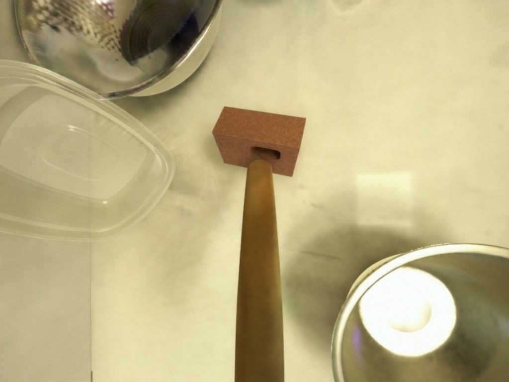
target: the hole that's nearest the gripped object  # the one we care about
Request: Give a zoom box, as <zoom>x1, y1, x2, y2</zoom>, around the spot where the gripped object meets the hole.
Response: <zoom>200, 110, 320, 230</zoom>
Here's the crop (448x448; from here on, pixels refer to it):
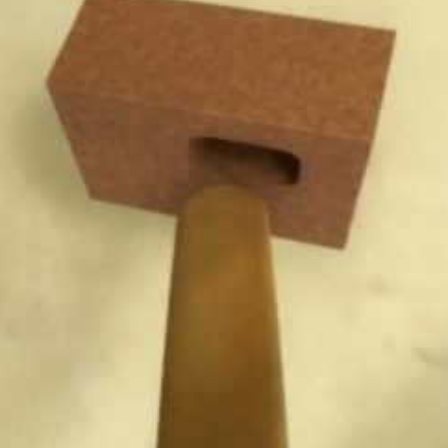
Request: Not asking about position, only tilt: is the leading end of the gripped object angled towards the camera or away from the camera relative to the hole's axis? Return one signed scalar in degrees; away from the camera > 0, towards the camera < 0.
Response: 14
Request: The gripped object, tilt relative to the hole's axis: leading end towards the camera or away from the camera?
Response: Away
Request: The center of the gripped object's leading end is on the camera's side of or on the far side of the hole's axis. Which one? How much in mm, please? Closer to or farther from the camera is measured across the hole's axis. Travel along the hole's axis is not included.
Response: Far side, 6.1 mm
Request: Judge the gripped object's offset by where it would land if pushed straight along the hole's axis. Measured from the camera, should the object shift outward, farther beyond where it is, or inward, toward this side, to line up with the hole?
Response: Inward
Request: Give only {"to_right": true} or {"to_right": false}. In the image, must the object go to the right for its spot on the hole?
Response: {"to_right": true}
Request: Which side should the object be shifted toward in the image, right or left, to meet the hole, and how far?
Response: Right, 2.2 mm
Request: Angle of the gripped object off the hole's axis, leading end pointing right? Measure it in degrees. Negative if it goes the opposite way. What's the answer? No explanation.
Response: -12
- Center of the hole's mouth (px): (243, 161)
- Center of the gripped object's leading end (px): (222, 199)
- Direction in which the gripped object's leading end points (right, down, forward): [0.02, -0.81, 0.59]
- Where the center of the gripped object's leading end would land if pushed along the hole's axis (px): (230, 173)
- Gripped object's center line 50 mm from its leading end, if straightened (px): (162, 395)
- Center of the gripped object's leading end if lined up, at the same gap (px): (235, 188)
